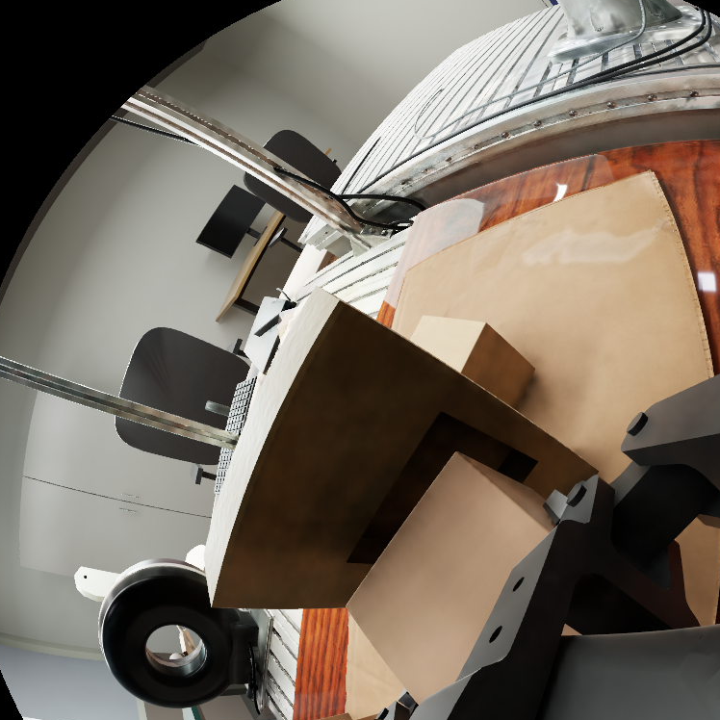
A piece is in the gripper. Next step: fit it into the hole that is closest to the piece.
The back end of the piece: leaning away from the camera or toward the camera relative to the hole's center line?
Away

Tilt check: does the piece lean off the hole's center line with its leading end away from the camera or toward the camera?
Toward

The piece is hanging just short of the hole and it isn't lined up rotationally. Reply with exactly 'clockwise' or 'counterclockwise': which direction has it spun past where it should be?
clockwise

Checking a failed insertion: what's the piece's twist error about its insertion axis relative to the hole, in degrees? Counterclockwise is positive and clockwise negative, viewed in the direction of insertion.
-5°

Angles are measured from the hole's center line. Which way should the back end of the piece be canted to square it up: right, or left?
It should be canted left.

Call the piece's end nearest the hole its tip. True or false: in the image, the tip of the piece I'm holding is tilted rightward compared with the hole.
False

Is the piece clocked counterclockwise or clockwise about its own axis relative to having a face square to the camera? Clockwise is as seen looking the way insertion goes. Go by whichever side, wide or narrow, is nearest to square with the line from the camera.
Counterclockwise
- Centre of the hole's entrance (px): (451, 507)
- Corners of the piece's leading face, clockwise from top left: (455, 449), (531, 488), (447, 592), (344, 606)
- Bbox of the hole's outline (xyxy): [345, 410, 538, 566]
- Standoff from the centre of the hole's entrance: 11 mm
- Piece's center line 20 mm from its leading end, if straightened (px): (484, 582)
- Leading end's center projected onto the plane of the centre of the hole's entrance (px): (433, 520)
